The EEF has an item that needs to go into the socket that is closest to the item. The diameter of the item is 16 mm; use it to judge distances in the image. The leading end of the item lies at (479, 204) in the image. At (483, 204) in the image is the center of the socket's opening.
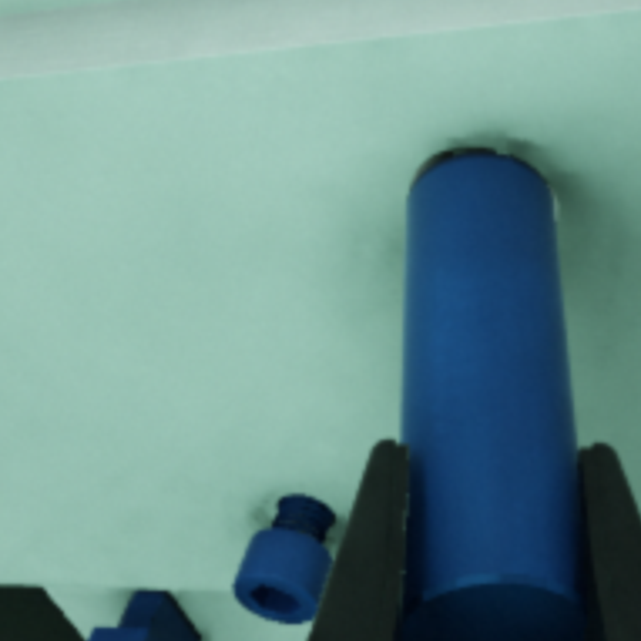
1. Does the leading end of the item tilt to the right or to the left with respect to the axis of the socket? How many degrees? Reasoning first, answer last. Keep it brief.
Leading end at (479, 204)
50 mm back along its center line: (495, 634)
If it were straight, that would be at (358, 629)
The difference has a component of 133.0 px to the right
At about 12.52 px/mm, that's 133.0 / 12.52 = 10.6 mm
Its rear end leans asin(10.6 / 50) = 12° that way, so its leading end points to the left
Answer: Left, 12°
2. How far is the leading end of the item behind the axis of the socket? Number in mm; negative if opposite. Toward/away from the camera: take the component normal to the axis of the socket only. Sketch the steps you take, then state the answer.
Leading end at (479, 204), socket at (483, 204)
Gap along the axis ≈ 4.4 mm
Pushed straight in, it lands at (487, 176)
Its miss has a component of 27.7 px toward the viewer
Scale that way ≈ 6.41 px/mm
Offset = 27.7 / 6.41 = 4.3 mm
Answer: -4.3
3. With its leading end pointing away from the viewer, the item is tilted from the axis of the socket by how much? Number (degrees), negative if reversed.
4
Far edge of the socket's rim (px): (469, 254)
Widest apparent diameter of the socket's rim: 150 px
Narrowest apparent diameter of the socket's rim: 105 px
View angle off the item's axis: 43°
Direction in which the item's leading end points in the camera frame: [-0.03, -0.65, 0.76]
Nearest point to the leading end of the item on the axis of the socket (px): (475, 232)
